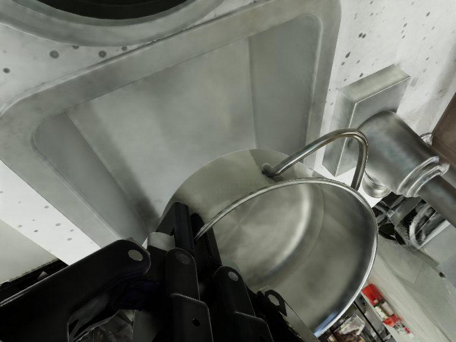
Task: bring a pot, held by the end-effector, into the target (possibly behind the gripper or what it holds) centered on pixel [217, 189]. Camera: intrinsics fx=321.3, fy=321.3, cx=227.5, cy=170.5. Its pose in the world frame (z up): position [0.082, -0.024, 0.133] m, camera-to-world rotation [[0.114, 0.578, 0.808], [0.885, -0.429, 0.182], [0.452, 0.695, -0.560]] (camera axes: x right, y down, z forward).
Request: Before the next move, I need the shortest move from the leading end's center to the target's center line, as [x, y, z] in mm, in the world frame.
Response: [0.3, -0.5, 0.0]
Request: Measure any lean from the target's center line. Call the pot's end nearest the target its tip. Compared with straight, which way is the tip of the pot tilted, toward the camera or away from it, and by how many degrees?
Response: Away from the camera, 24°
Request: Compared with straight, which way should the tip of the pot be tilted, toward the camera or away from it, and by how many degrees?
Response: Toward the camera, 24°
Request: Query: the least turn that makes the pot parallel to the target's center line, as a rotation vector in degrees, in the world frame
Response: [-1, 24, 0]
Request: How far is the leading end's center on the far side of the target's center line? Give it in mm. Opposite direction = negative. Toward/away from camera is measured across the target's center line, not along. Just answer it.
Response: -0.3
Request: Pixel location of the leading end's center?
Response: [238, 223]
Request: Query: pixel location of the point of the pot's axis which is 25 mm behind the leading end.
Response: [253, 245]
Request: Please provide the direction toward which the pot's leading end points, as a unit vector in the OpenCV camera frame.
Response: [-0.35, -0.41, 0.84]
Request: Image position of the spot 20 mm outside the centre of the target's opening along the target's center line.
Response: [229, 209]
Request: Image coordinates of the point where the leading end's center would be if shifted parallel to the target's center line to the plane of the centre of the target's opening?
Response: [218, 188]
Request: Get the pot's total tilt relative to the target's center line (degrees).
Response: 24
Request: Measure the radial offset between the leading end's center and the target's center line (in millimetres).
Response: 0.6
